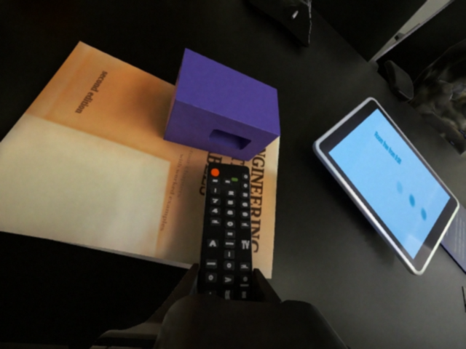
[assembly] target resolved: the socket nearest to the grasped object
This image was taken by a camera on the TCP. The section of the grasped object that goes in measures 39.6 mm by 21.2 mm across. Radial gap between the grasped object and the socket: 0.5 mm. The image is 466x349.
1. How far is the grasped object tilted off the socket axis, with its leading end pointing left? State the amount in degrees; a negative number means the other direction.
+1
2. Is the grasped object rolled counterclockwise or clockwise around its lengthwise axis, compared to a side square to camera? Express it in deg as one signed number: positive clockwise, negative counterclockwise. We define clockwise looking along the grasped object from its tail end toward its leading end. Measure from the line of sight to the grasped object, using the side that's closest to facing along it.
+12
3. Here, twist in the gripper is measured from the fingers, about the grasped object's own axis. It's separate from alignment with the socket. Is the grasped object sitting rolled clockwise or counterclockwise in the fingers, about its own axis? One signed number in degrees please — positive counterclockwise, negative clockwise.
-7
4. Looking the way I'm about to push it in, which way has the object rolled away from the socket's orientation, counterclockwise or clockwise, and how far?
Counterclockwise, 12°.
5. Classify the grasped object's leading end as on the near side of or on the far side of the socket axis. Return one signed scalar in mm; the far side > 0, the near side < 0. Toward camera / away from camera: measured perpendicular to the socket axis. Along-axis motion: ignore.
+3
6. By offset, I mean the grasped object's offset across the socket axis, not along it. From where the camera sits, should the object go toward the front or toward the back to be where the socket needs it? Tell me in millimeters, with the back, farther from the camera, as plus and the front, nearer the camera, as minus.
-3 mm
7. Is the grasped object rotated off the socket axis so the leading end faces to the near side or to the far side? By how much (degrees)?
4° to the near side
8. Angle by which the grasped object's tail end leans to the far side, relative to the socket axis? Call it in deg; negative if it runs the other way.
+4
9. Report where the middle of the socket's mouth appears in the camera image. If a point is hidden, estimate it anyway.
[229, 140]
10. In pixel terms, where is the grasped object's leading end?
[227, 167]
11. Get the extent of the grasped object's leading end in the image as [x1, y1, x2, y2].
[208, 161, 247, 172]
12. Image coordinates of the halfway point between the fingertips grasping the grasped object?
[223, 270]
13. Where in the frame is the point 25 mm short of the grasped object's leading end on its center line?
[226, 192]
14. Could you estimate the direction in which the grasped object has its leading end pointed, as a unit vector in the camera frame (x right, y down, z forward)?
[0.02, -0.94, 0.35]
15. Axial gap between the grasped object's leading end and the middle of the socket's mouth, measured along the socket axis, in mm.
29 mm
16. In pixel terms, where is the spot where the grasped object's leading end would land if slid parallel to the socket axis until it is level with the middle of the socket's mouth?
[228, 142]
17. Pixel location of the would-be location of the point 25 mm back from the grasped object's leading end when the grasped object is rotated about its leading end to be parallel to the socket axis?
[226, 192]
